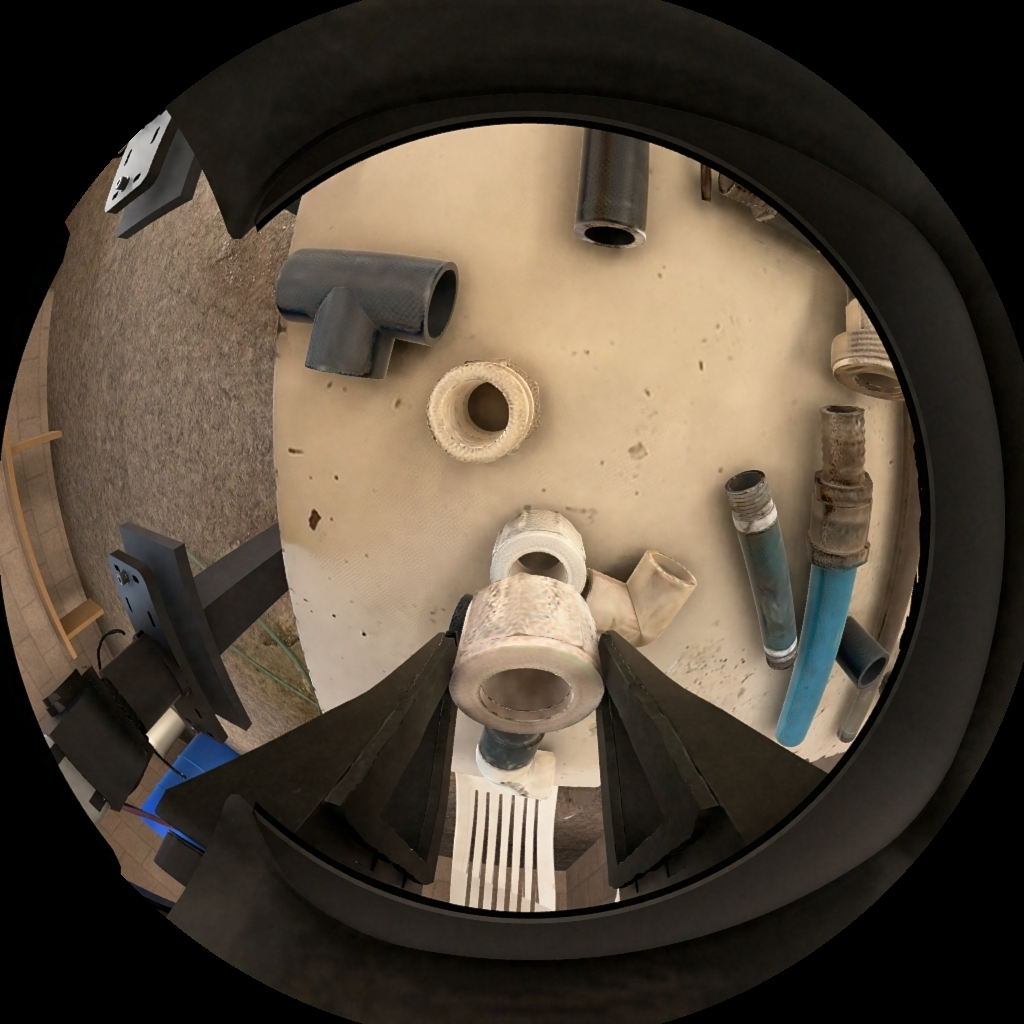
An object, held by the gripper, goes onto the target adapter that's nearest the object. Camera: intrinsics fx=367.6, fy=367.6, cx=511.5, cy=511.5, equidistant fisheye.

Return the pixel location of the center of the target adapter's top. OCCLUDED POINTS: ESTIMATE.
(537, 577)
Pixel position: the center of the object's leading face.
(528, 625)
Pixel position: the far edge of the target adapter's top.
(535, 617)
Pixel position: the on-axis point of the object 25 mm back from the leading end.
(526, 691)
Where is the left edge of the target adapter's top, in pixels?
(489, 574)
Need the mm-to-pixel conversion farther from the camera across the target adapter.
2.2
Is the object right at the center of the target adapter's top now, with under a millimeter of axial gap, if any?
No
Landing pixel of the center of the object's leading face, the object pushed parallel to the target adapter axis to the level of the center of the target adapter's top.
(532, 569)
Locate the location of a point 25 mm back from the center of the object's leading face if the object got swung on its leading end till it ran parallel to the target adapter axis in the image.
(523, 685)
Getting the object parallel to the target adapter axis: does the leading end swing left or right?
Right
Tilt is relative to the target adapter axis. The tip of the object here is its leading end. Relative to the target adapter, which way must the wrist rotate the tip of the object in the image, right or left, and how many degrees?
Right, 2 degrees
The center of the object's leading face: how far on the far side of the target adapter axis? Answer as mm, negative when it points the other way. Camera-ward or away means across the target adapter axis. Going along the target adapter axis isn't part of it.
-3.8
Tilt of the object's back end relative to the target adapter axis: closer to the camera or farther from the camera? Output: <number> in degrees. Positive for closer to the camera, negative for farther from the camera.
-6
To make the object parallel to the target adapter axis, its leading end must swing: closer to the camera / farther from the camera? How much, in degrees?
Farther, 6°
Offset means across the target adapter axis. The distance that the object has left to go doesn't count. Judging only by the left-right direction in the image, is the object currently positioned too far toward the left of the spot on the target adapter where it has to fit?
Yes
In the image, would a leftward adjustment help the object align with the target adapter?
No
